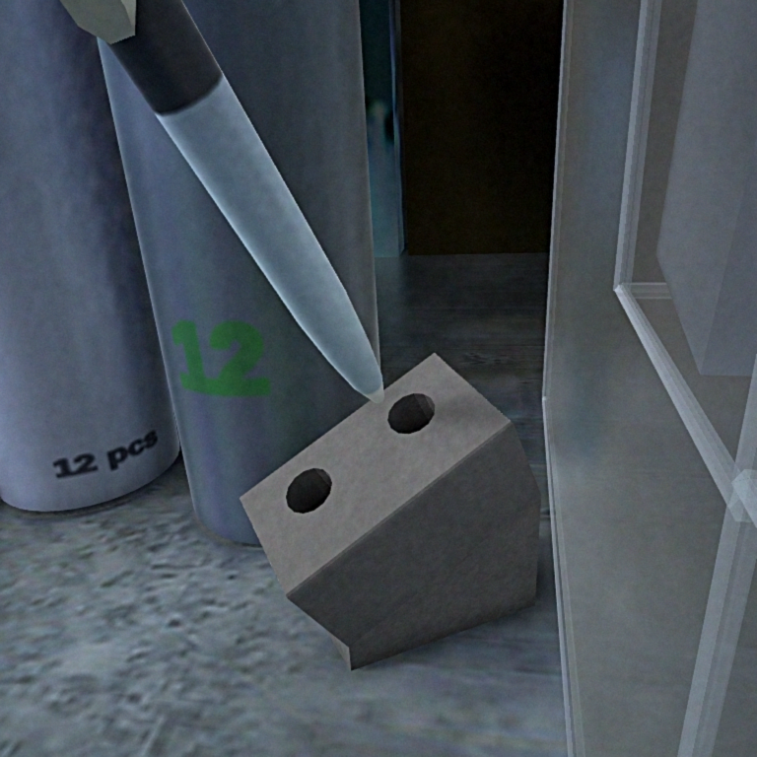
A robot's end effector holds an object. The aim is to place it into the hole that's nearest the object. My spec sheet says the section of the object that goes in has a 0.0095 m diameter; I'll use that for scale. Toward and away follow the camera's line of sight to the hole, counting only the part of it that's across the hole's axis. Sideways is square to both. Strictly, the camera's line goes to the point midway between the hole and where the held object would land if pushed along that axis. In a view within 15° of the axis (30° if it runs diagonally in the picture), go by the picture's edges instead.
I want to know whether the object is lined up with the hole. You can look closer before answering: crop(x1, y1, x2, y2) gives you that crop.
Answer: crop(300, 310, 500, 510)
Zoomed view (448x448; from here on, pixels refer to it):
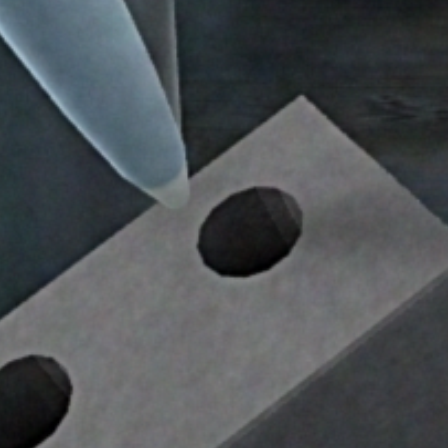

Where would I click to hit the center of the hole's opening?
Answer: (249, 231)

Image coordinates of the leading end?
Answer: (177, 198)

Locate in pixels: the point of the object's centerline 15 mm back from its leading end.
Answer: (119, 104)

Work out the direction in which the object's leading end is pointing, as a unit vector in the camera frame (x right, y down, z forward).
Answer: [0.35, 0.58, 0.74]

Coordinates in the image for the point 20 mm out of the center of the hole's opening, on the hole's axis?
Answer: (175, 101)

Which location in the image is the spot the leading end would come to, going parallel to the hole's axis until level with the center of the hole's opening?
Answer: (204, 241)

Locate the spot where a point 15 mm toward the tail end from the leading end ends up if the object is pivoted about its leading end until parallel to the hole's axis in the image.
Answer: (115, 98)

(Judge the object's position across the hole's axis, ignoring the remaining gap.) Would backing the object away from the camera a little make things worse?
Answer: Yes

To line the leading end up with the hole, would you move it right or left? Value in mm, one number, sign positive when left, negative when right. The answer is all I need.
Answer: -4.5
